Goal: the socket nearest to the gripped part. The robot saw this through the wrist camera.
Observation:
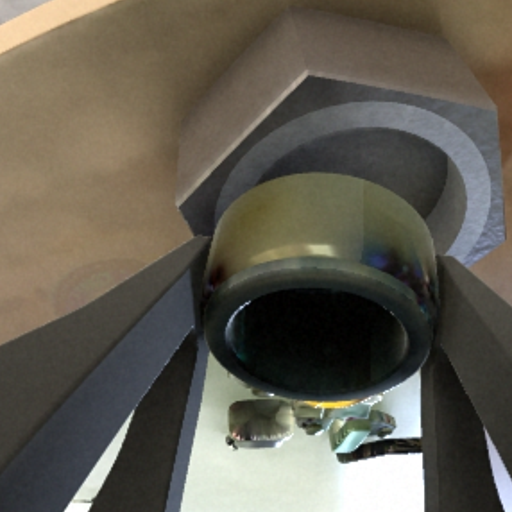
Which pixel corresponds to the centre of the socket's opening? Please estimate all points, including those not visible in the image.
(356, 224)
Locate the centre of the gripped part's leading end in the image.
(323, 255)
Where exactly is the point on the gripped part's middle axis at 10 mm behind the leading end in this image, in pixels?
(319, 304)
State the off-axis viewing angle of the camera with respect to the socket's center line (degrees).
43°
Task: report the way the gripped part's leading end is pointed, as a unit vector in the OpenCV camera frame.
[0.05, -0.73, 0.68]
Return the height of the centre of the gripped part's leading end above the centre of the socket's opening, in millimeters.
4.3 mm
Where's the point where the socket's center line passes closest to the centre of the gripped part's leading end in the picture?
(361, 242)
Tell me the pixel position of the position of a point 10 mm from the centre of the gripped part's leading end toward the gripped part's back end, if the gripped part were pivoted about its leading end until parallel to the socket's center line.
(332, 302)
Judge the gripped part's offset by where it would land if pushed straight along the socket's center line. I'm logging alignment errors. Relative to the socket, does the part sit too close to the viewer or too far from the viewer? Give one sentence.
It sits too far from the viewer.
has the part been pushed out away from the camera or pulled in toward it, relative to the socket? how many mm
pushed out away from the camera, 0.8 mm
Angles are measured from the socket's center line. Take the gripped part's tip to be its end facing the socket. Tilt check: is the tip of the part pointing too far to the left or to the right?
right
